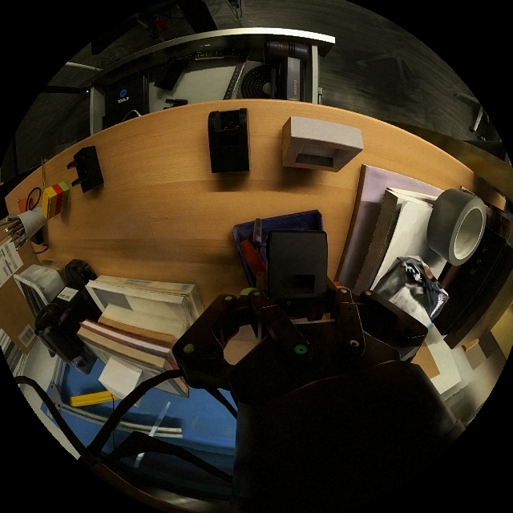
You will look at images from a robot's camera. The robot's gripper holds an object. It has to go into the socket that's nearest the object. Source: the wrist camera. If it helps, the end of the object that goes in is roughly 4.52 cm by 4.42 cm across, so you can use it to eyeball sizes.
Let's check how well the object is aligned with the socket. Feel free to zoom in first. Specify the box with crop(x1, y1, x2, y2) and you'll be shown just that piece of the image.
crop(100, 60, 400, 360)
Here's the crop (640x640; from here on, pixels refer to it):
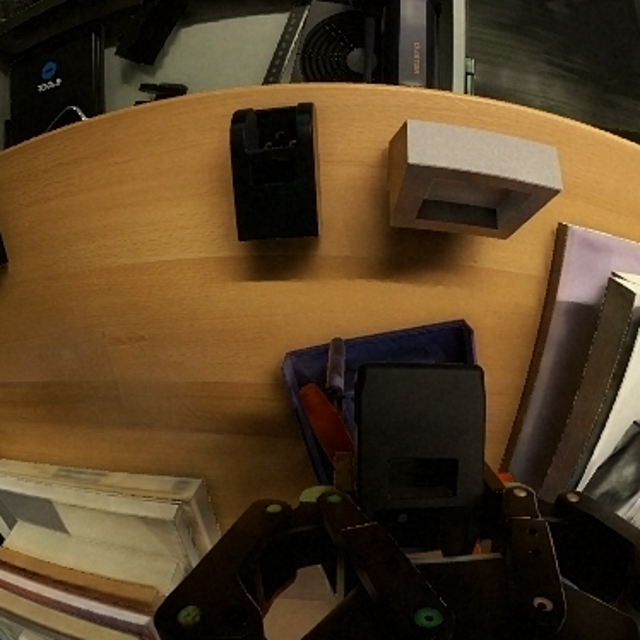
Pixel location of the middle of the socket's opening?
(470, 206)
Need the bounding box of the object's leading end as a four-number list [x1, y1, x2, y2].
[355, 361, 484, 372]
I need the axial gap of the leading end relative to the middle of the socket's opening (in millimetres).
81.9
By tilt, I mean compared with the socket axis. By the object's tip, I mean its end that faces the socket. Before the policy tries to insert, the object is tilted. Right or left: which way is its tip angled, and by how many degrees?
Left, 3 degrees
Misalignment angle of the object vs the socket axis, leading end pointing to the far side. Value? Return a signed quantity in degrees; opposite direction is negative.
1
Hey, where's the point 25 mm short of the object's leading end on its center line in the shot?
(412, 431)
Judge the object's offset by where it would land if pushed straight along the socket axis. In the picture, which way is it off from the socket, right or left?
left
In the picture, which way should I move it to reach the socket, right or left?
right
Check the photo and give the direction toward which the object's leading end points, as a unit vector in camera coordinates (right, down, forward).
[0.00, -1.00, -0.04]
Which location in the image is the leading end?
(412, 367)
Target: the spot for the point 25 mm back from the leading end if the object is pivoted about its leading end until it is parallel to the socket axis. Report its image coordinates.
(409, 431)
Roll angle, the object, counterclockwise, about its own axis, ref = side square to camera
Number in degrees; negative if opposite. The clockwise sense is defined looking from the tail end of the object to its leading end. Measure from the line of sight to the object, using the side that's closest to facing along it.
-10
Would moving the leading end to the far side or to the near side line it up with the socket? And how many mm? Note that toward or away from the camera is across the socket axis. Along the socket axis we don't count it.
25.3 mm to the far side
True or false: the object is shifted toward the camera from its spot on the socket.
True
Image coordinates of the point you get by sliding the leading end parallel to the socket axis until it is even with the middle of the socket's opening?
(414, 180)
